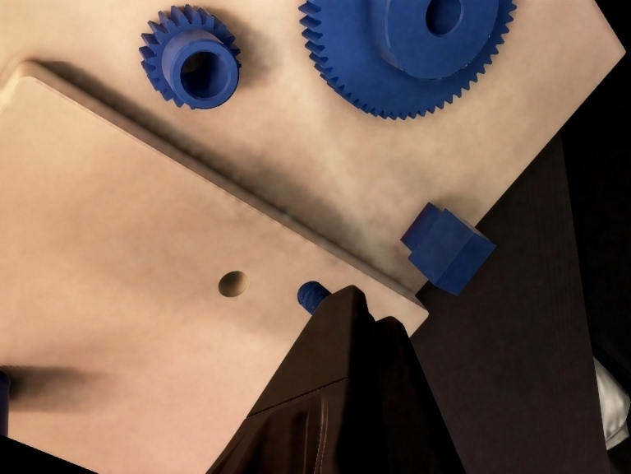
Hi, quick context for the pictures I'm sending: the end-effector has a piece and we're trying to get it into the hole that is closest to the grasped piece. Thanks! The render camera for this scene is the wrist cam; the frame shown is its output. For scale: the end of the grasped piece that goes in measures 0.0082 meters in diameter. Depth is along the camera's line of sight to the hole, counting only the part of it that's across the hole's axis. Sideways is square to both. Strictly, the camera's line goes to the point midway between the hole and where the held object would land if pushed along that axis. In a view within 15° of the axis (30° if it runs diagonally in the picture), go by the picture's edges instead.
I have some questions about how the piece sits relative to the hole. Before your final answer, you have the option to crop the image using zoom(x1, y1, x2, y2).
zoom(220, 160, 450, 390)
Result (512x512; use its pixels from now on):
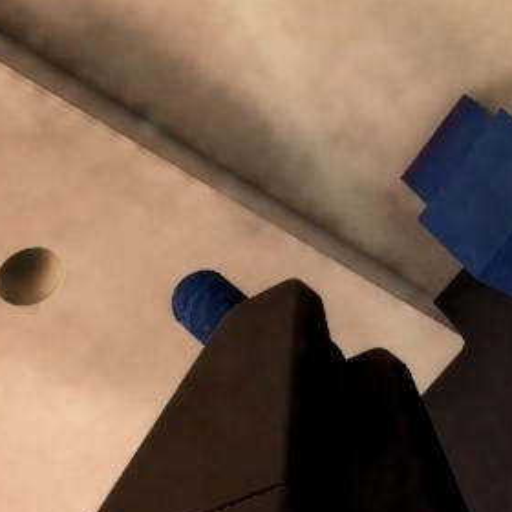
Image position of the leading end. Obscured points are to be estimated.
(199, 297)
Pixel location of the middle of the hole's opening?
(30, 277)
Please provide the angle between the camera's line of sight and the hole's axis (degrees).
39°
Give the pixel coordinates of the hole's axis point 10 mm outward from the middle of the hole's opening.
(53, 322)
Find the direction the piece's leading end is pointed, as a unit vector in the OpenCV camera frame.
[-0.41, -0.28, 0.87]
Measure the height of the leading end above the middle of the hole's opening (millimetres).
11 mm
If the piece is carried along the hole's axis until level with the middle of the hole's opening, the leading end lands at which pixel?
(167, 249)
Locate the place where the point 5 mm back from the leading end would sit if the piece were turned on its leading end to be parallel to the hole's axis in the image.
(214, 320)
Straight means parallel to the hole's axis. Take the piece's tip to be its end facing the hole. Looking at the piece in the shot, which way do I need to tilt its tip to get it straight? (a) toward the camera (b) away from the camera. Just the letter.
a
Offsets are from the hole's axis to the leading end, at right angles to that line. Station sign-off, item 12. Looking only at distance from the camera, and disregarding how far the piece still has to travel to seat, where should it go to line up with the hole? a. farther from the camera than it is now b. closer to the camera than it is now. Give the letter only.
b
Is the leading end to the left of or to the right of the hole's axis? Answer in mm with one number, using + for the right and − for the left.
17
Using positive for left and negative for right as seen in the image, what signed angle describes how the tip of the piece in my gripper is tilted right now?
7°
